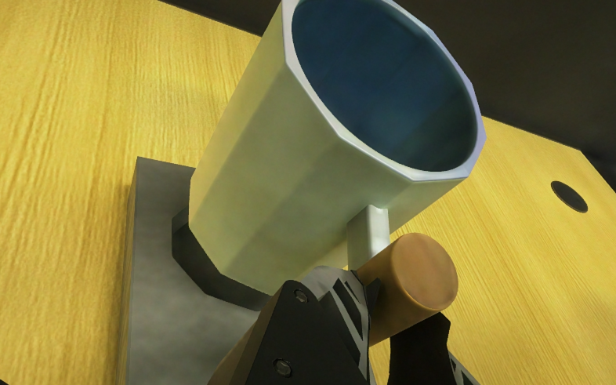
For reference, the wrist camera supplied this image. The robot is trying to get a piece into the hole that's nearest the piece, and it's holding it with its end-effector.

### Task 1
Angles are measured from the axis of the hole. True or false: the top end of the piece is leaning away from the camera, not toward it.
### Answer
False
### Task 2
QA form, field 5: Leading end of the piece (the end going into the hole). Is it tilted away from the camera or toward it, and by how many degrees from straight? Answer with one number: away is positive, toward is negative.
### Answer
13°
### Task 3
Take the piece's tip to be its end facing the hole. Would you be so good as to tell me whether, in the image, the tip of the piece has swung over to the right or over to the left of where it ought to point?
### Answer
It has swung 8° over to the left.
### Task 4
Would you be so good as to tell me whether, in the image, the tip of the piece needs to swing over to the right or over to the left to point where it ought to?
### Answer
It needs to swing 8° over to the right.
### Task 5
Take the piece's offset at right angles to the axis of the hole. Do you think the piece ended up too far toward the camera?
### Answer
Yes
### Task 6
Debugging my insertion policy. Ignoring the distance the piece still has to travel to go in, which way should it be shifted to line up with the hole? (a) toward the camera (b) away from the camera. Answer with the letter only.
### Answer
b
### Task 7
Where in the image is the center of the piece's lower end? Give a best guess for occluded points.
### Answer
(268, 218)
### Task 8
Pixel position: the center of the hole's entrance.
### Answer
(248, 247)
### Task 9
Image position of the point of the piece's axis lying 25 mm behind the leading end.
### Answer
(290, 193)
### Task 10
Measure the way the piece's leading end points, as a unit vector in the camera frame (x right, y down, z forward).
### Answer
[-0.51, 0.41, 0.76]
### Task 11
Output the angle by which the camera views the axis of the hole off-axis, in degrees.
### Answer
46
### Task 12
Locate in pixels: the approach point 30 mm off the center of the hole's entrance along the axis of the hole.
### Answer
(266, 210)
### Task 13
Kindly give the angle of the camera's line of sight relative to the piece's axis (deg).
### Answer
38
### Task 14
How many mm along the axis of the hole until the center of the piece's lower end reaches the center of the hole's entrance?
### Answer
37.0 mm
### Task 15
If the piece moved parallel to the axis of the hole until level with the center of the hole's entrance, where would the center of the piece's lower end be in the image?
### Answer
(245, 265)
